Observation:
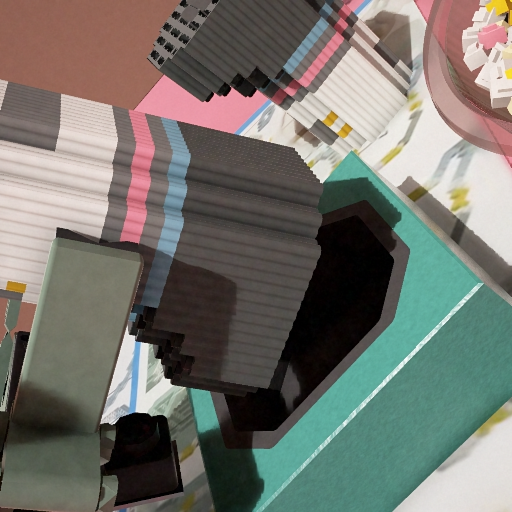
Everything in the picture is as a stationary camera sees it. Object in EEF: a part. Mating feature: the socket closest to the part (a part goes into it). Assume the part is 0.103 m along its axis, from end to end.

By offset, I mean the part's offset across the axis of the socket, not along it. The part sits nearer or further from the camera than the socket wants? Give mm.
Nearer, 3.2 mm.
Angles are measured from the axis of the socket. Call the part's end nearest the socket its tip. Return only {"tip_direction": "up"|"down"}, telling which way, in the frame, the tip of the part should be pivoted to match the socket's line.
{"tip_direction": "down"}
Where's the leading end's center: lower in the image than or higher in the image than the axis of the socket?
higher
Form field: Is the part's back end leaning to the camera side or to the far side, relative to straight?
The back end leans 7° to the far side.
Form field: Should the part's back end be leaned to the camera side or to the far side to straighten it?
The back end should be leaned 7° to the camera side.
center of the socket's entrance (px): (297, 320)
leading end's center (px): (268, 272)
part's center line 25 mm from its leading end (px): (197, 258)
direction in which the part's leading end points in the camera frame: [0.93, 0.18, 0.33]
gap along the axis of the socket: 21.8 mm
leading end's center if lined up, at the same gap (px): (251, 290)
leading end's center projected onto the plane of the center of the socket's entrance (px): (315, 303)
